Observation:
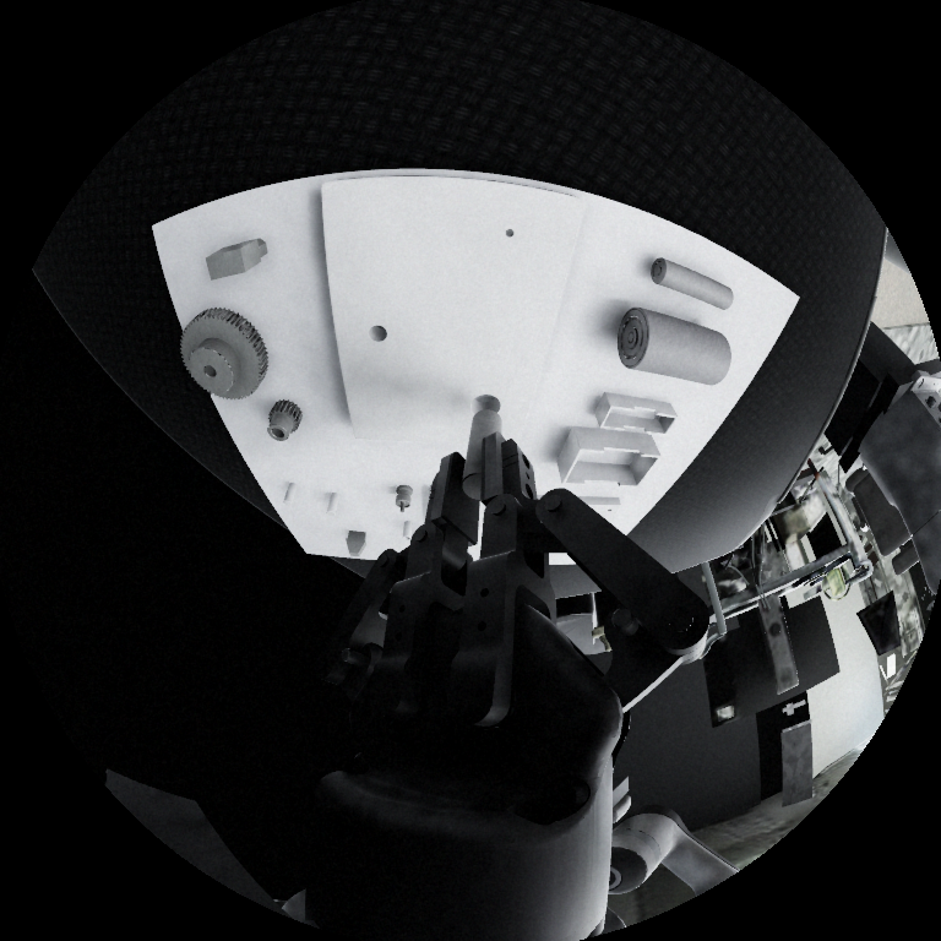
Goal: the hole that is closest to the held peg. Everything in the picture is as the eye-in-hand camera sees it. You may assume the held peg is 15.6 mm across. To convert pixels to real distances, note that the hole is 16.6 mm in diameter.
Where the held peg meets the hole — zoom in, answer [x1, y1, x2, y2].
[380, 320, 580, 520]
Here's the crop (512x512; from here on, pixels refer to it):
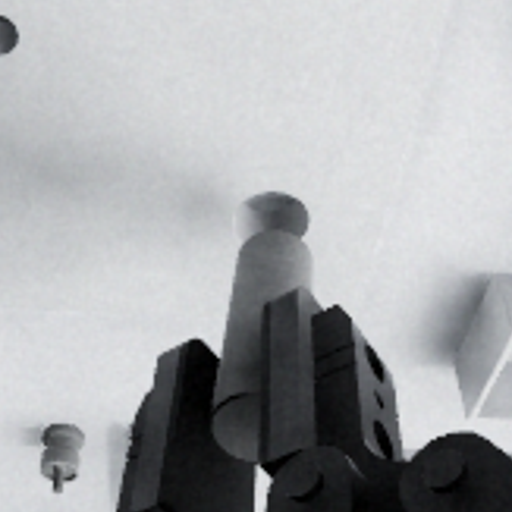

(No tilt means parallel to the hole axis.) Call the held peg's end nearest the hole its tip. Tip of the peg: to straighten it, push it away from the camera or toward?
Toward

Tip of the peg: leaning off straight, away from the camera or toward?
Away

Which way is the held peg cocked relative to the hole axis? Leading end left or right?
right

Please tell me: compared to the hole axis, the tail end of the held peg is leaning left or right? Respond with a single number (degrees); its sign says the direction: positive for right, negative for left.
-5

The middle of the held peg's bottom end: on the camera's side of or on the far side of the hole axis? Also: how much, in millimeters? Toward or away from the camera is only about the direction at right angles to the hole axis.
camera's side, 4 mm

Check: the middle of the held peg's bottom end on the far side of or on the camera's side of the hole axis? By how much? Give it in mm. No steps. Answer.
camera's side, 4 mm

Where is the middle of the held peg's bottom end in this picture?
x=275, y=261

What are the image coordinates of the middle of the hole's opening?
x=270, y=222

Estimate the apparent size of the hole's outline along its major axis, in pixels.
77 px

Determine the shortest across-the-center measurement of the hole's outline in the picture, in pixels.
57 px

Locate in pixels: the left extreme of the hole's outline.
x=232, y=224

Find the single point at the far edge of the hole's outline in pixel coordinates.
x=273, y=250

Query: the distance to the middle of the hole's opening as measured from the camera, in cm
18.8 cm

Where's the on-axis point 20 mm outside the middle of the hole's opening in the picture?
x=275, y=286

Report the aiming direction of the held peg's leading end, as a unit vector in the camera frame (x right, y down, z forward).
[0.10, -0.66, 0.75]

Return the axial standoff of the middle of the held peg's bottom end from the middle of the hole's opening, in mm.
17 mm

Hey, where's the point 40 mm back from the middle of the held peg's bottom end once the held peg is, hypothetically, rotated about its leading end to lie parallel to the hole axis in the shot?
x=286, y=421

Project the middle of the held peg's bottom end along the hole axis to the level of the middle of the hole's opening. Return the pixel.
x=271, y=209

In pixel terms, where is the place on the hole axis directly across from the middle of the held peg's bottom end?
x=274, y=274
